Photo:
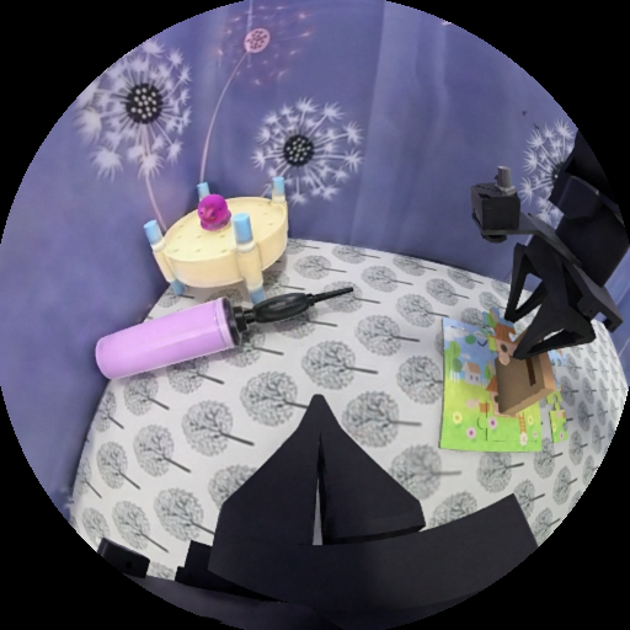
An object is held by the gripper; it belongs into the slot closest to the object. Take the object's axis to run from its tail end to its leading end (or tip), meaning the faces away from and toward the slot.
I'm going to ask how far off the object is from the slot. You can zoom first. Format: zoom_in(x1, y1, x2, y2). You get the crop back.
zoom_in(450, 280, 580, 410)
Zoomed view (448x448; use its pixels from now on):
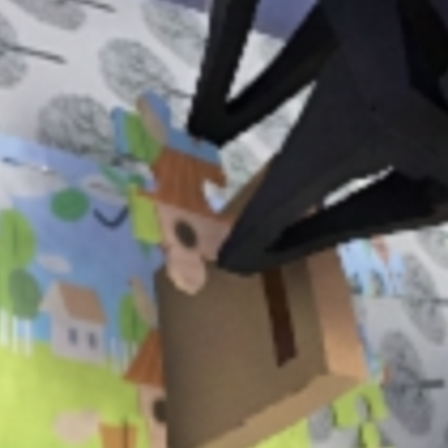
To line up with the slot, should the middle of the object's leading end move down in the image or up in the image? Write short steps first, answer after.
Leading end at (230, 203), slot at (272, 281)
Gap along the axis ≈ 10.4 mm
Pushed straight in, it lands at (253, 211)
Its miss has a component of 61.1 px up in the image
Scale that way ≈ 3.67 px/mm
Offset = 61.1 / 3.67 = 16.6 mm
So: down
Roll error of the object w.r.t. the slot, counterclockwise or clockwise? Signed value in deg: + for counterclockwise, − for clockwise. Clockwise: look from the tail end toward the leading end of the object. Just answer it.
-1
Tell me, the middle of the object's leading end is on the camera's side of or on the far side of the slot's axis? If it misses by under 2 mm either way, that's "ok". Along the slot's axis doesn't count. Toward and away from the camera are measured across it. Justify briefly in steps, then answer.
Leading end at (230, 203), slot at (272, 281)
Gap along the axis ≈ 10.4 mm
Pushed straight in, it lands at (253, 211)
Its miss has a component of 38.3 px away from the camera
Scale that way ≈ 2.18 px/mm
Offset = 38.3 / 2.18 = 17.6 mm
So: far side
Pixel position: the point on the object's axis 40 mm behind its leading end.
(130, 167)
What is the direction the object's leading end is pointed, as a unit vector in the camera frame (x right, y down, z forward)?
[0.95, 0.26, -0.18]
